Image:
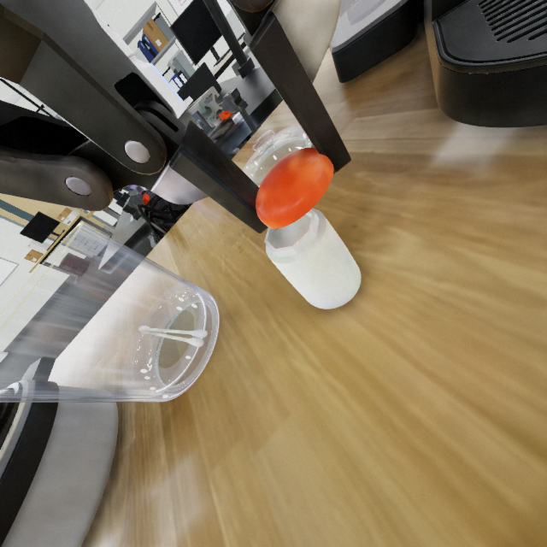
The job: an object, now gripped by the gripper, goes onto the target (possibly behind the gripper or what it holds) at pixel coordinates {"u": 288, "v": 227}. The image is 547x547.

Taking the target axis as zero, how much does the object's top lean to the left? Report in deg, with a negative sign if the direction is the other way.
7

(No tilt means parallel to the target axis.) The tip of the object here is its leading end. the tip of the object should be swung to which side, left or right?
left

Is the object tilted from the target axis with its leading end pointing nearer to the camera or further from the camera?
nearer

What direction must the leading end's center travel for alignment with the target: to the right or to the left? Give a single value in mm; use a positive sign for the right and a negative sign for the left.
-9

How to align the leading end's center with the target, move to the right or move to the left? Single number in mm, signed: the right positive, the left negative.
-9
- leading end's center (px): (295, 194)
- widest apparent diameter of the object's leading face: 90 px
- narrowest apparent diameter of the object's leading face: 39 px
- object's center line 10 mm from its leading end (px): (276, 172)
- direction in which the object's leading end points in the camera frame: [0.66, 0.47, 0.59]
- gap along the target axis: 11 mm
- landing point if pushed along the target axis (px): (309, 216)
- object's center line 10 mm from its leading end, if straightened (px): (280, 170)
